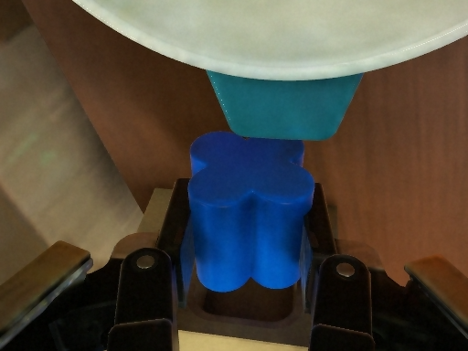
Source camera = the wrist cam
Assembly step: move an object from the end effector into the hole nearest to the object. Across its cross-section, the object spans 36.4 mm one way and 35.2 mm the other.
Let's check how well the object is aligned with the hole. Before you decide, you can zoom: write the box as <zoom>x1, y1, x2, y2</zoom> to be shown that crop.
<zoom>160, 111, 400, 351</zoom>
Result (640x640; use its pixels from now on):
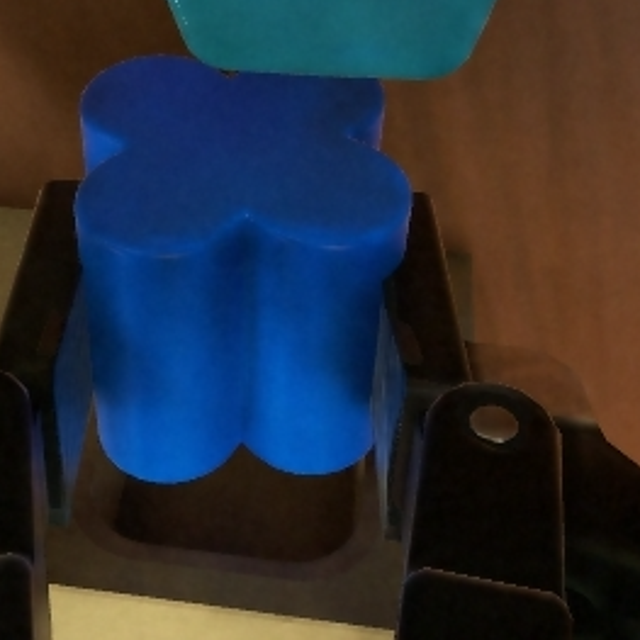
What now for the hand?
Turn the object 12° clockwise, as seen from its back end. Then guide it straight in.
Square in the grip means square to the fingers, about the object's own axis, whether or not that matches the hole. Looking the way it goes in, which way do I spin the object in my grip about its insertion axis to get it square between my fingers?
Clockwise
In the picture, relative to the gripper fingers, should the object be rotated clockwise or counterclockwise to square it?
It should be rotated clockwise.
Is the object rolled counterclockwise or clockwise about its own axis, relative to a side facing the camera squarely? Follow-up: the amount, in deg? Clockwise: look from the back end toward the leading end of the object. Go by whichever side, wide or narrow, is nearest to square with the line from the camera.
Counterclockwise, 6°
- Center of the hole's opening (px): [233, 440]
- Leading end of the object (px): [234, 370]
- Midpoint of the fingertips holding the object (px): [233, 247]
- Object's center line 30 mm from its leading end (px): [237, 204]
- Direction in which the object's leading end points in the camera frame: [0.01, 0.76, 0.65]
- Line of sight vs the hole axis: 37°
